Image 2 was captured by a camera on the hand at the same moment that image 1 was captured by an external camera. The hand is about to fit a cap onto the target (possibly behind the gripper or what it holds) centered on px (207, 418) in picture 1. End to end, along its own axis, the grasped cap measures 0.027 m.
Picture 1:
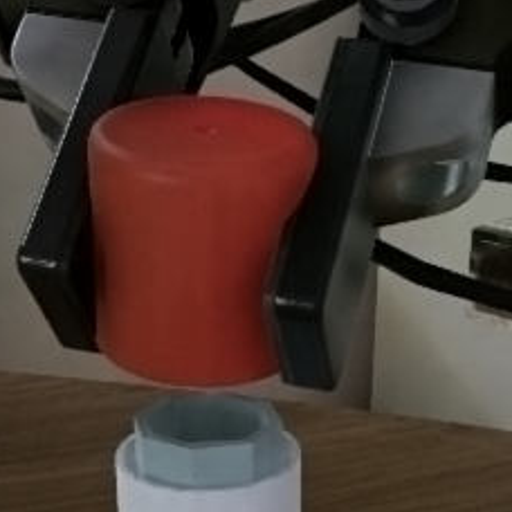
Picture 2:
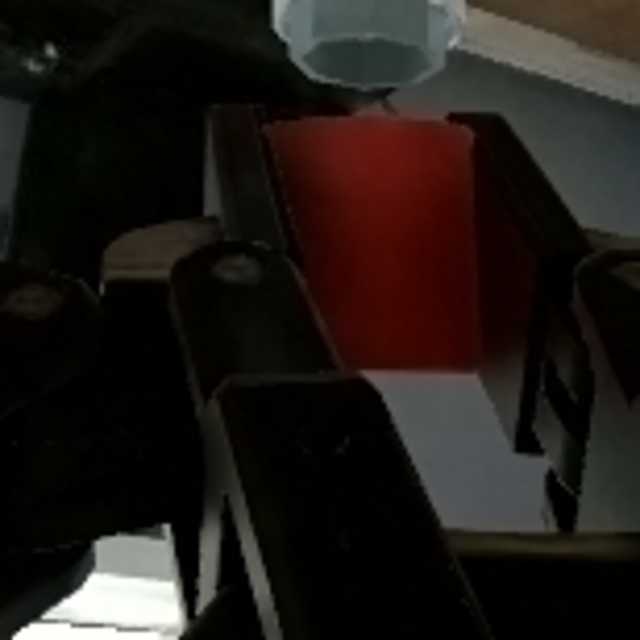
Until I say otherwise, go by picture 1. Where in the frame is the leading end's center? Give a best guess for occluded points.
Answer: (203, 333)
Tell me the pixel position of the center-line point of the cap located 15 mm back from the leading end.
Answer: (204, 222)
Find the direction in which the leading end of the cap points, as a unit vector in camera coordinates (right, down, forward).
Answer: [-0.07, 0.85, 0.52]
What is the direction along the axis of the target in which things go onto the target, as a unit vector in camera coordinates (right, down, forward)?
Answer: [-0.02, 0.93, 0.38]
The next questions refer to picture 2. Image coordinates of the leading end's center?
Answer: (359, 136)
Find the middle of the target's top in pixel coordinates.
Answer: (366, 62)
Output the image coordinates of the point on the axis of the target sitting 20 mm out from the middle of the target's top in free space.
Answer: (362, 221)
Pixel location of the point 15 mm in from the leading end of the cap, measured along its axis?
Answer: (364, 266)
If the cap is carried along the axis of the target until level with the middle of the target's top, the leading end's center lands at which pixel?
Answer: (361, 54)
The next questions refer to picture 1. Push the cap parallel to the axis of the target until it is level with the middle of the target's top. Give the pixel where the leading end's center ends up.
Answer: (205, 410)
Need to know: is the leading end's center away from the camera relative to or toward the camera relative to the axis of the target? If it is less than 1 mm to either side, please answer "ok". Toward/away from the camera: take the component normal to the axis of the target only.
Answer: away
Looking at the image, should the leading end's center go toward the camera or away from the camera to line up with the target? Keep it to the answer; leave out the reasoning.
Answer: toward
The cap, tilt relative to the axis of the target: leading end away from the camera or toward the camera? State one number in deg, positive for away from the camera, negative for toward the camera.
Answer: 10.0
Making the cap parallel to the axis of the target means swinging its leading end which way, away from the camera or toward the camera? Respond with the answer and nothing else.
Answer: toward
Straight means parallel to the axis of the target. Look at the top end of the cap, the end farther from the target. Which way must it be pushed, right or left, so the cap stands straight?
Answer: Left
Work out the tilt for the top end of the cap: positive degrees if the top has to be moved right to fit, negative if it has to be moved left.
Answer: -1.9°
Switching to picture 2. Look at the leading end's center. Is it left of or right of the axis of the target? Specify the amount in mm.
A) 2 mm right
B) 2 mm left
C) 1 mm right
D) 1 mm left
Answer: D
